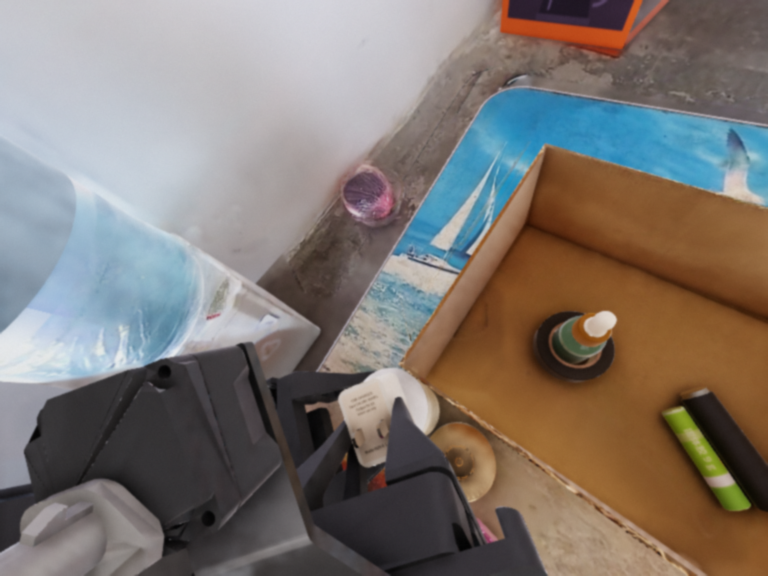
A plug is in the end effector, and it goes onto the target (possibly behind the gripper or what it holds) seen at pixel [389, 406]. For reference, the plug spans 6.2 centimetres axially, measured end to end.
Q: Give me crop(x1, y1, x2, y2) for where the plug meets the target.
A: crop(300, 310, 470, 480)
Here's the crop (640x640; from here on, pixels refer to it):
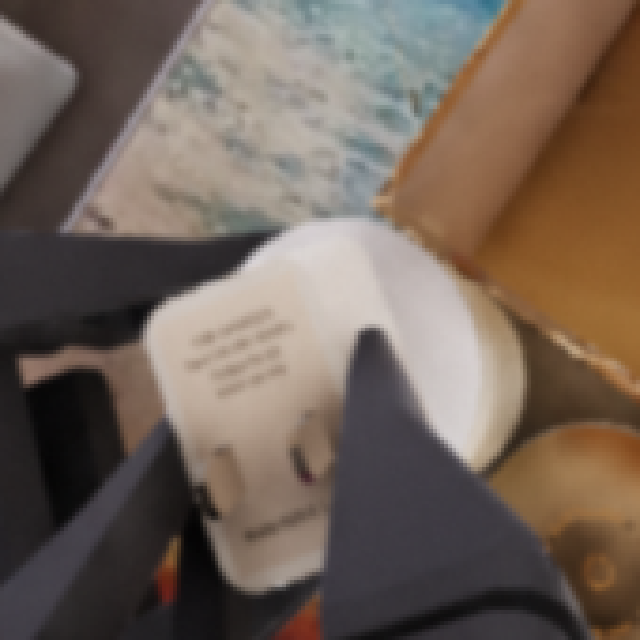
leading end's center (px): [331, 364]
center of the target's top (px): [336, 363]
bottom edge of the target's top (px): [337, 523]
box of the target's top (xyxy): [201, 218, 479, 521]
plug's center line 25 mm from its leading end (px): [301, 390]
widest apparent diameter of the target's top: 304 px
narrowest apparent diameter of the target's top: 276 px
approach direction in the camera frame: [0.24, 0.37, 0.90]
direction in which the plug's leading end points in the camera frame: [0.20, 0.19, 0.96]
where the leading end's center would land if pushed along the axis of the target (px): [337, 364]

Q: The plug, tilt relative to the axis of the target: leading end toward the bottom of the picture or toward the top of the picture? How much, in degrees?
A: 10 deg up

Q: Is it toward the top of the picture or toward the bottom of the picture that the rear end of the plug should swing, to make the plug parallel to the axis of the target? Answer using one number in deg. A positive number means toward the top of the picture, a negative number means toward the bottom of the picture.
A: 10

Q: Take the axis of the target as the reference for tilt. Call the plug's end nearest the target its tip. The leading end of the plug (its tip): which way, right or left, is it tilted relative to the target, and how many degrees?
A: Left, 2°

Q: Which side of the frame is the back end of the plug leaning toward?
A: Right

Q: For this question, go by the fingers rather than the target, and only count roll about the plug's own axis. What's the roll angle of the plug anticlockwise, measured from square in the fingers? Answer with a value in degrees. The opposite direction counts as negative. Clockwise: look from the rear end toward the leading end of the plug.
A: 2

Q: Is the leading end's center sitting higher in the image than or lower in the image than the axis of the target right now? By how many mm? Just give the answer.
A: 0 mm
